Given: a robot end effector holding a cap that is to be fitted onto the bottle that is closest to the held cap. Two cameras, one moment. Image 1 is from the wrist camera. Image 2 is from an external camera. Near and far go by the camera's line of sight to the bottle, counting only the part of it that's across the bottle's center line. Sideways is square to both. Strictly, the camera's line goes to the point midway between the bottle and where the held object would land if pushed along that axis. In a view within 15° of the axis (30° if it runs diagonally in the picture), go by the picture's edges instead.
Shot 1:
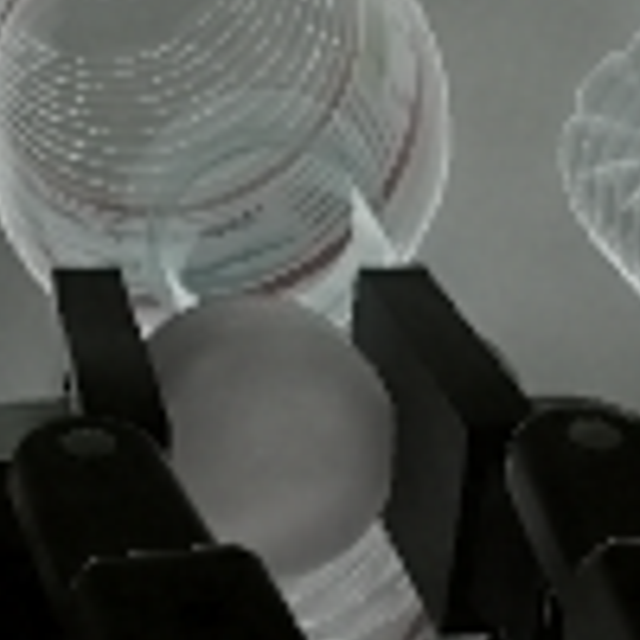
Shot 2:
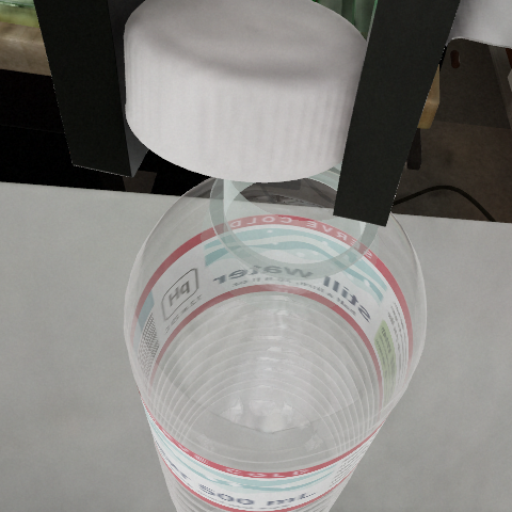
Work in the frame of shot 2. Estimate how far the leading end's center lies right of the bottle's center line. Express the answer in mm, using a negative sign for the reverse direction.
-8.2
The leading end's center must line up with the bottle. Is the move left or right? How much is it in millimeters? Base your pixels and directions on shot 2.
right, 8.2 mm
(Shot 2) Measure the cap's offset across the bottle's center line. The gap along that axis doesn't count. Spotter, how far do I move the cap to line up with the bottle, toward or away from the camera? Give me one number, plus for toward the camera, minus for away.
-7.0 mm
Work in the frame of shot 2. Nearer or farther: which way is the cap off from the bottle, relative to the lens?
Nearer
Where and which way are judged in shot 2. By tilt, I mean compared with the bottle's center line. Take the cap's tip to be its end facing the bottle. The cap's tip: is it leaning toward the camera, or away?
toward
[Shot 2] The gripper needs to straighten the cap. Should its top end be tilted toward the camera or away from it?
toward
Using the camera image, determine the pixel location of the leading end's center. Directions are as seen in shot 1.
(242,423)
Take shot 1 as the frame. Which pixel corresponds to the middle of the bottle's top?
(266,245)
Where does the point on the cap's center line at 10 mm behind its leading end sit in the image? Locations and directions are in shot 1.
(263,456)
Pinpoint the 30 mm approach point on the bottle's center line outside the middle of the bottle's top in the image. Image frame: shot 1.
(328,373)
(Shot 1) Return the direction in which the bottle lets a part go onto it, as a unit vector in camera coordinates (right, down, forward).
[-0.08, -0.44, 0.89]
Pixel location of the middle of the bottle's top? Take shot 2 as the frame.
(297,202)
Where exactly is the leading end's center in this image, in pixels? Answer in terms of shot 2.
(247,112)
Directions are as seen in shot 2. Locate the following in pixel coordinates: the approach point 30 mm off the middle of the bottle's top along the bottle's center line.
(320,58)
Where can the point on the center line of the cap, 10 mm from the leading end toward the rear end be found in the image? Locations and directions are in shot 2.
(254,36)
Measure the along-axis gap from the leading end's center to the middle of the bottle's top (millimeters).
25.7 mm
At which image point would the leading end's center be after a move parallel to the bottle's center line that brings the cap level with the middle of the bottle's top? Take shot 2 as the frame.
(242,232)
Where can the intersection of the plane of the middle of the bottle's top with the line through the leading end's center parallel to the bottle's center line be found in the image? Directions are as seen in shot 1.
(201,309)
